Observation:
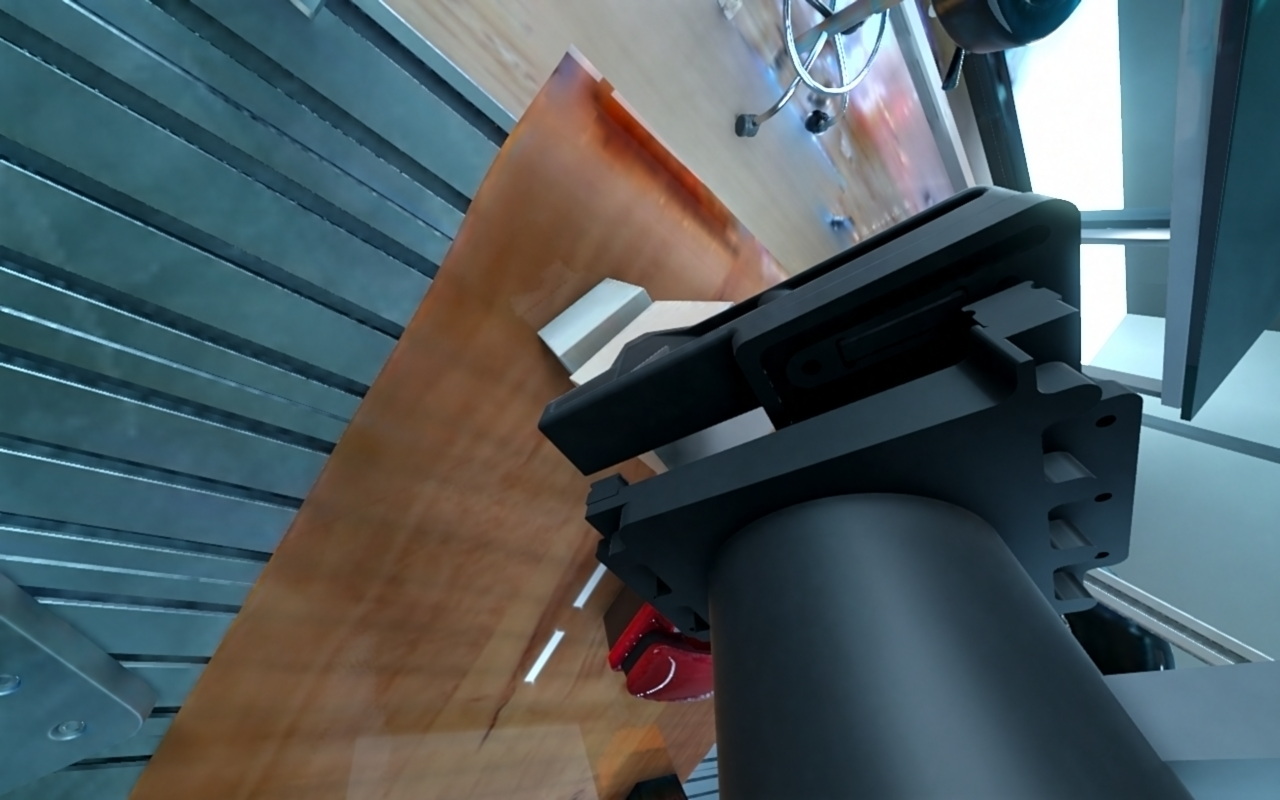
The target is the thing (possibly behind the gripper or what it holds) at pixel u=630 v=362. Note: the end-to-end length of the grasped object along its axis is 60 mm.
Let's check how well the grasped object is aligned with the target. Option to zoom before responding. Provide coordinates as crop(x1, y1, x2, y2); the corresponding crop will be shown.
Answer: crop(500, 190, 800, 490)
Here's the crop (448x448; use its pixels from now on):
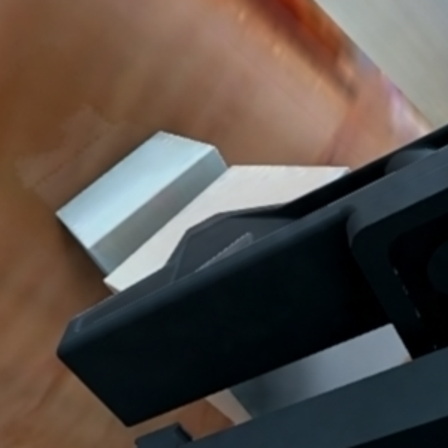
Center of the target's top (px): (194, 257)
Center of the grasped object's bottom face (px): (217, 285)
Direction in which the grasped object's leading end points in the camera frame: [-0.44, -0.23, 0.87]
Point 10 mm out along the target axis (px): (205, 265)
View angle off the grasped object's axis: 29 degrees
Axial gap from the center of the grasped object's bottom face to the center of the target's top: 22.3 mm
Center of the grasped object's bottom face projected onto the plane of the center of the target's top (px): (192, 267)

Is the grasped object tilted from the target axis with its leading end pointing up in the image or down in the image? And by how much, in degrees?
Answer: 8 degrees down

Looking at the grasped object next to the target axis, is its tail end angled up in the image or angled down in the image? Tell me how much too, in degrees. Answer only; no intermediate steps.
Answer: 8 degrees up

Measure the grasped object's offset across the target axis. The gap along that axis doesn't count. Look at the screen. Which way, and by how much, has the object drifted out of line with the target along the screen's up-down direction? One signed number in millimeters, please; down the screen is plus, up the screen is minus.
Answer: +3.8 mm

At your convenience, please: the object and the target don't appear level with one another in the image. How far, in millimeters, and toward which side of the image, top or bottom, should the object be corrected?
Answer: Toward the top, 3.8 mm
